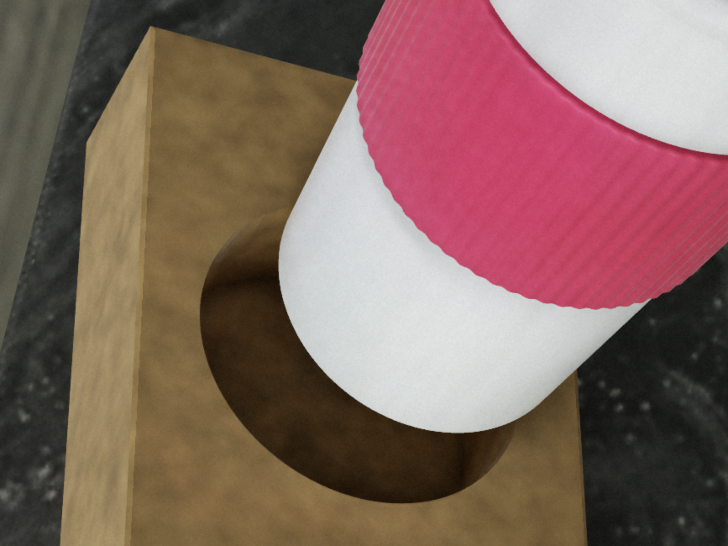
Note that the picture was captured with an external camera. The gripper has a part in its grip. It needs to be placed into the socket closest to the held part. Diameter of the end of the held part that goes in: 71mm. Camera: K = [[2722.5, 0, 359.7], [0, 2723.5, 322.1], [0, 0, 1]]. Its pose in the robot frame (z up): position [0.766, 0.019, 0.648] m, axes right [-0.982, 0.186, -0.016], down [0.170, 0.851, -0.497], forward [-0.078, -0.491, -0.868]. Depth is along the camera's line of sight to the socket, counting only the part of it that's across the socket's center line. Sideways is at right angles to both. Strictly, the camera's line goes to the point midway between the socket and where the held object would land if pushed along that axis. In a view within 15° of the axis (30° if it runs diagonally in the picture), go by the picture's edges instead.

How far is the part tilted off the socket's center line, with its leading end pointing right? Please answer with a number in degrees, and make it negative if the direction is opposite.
1
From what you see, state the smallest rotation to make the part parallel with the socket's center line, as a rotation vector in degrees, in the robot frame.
[2, -3, 1]
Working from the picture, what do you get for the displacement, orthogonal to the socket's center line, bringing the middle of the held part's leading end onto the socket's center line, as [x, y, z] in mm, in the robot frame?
[14.1, 12.1, 6.4]
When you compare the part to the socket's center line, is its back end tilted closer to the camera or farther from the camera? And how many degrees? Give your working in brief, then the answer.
If it were straight, the part would be seen about 42° from end-on
It's seen about 39° from end-on
Its back end leans 42 - 39 = 3° closer to the camera, so its leading end points farther from the camera
So: 3° closer
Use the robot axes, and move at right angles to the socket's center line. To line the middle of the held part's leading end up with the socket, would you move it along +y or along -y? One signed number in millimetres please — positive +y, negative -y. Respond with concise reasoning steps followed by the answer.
Move right ≈ -3.4 mm, along [-0.68, 0.67, -0.31]
Move farther from the camera ≈ -19.4 mm, along [-0.61, -0.74, -0.28]
y: -3.4 × 0.67 + -19.4 × -0.74 = 12.1 mm
So: 12.1
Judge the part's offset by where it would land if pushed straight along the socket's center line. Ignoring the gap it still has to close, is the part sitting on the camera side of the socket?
No
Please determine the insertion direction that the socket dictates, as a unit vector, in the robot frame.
[0.41, 0.00, -0.91]
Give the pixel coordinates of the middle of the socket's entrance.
[363, 349]
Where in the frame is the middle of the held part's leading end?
[423, 297]
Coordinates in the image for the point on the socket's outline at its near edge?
[279, 459]
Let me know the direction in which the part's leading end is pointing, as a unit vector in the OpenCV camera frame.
[-0.35, 0.49, 0.79]
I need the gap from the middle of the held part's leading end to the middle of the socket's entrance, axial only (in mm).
2.8
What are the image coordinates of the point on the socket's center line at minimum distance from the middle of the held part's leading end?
[369, 342]
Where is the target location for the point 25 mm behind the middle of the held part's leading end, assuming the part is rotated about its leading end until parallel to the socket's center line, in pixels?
[472, 233]
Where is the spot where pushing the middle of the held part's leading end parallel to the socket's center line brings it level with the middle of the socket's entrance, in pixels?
[418, 304]
